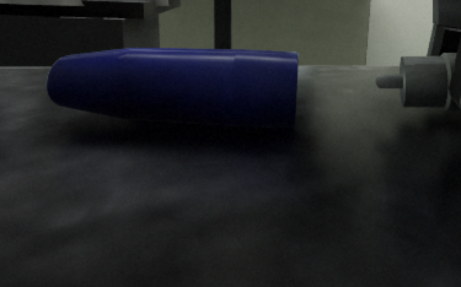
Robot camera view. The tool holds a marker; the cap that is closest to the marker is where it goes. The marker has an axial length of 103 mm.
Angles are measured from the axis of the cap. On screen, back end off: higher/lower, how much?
Higher, 2°

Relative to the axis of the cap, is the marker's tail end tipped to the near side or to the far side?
Near side

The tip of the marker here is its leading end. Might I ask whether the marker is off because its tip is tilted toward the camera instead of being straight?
No
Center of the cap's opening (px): (296, 89)
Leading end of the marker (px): (375, 81)
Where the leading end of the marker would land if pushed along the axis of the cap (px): (297, 78)
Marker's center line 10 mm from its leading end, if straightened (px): (410, 82)
